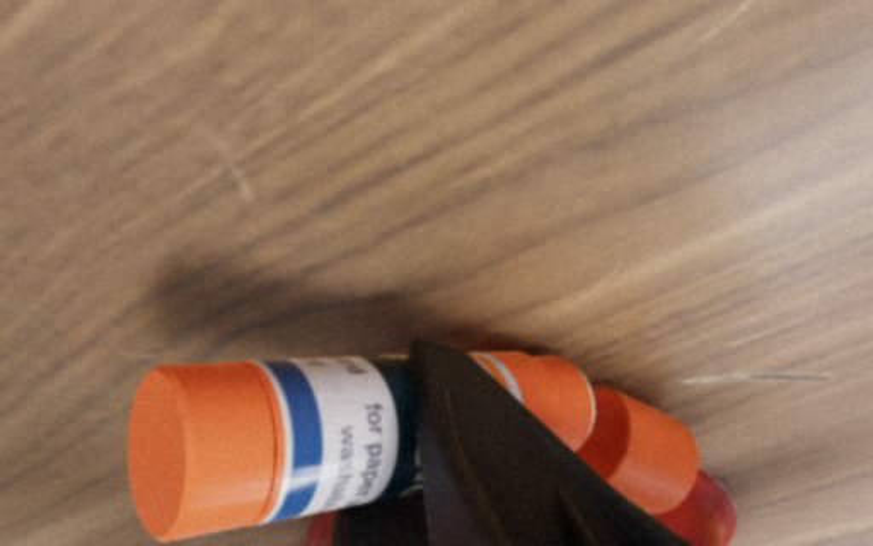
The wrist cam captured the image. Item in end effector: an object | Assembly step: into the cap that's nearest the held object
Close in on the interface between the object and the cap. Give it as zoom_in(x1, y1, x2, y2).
zoom_in(270, 76, 740, 546)
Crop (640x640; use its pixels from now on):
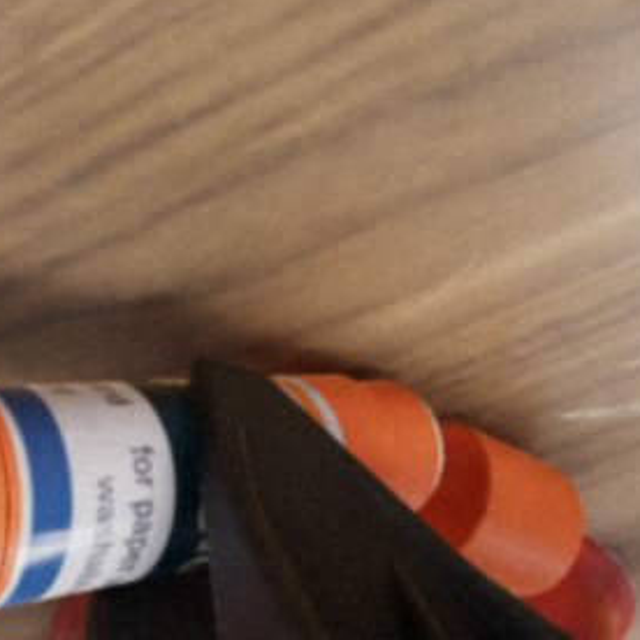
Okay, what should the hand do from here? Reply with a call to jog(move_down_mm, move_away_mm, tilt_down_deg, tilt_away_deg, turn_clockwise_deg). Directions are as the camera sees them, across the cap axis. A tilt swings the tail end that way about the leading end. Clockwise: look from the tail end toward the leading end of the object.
jog(4.5, 0.5, -19, 13, 0)
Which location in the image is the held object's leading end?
[397, 447]
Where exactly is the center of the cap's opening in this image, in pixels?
[435, 491]
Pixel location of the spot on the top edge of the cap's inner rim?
[458, 429]
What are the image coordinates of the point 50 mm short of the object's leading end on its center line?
[169, 474]
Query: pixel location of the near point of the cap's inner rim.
[482, 511]
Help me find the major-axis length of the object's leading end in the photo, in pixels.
122 px
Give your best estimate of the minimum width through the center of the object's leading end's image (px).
93 px
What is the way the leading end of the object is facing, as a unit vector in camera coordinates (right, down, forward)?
[0.75, 0.05, 0.66]
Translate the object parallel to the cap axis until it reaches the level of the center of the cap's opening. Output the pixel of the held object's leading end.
[446, 468]
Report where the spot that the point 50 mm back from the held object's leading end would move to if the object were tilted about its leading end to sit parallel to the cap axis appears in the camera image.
[159, 346]
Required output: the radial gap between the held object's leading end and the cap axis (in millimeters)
5 mm
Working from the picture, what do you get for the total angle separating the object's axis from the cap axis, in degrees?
22.6°
